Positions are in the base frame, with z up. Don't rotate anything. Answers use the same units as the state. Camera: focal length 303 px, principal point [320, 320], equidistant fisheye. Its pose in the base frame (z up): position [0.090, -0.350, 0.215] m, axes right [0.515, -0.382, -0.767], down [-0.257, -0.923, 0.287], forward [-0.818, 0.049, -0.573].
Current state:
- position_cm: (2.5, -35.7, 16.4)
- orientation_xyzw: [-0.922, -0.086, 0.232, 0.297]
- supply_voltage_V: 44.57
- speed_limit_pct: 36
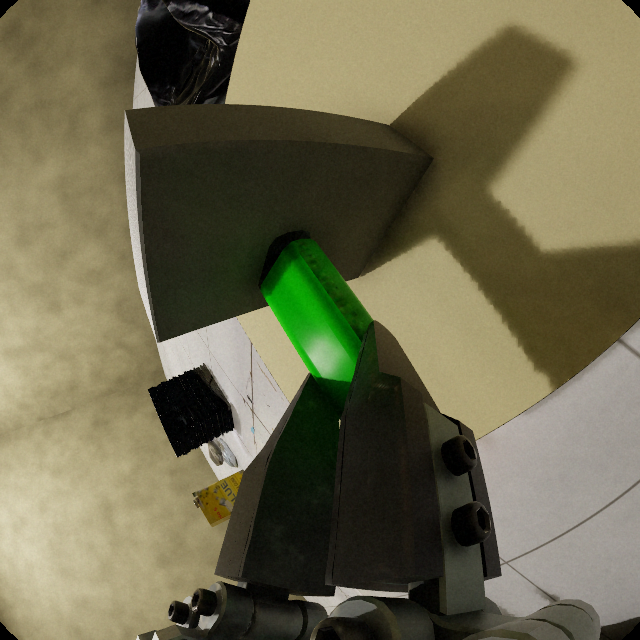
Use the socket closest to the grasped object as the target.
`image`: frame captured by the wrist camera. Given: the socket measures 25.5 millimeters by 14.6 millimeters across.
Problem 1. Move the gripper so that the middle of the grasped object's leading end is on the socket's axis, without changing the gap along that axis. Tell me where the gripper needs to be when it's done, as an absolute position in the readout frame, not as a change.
(2.3, -35.8, 16.3)
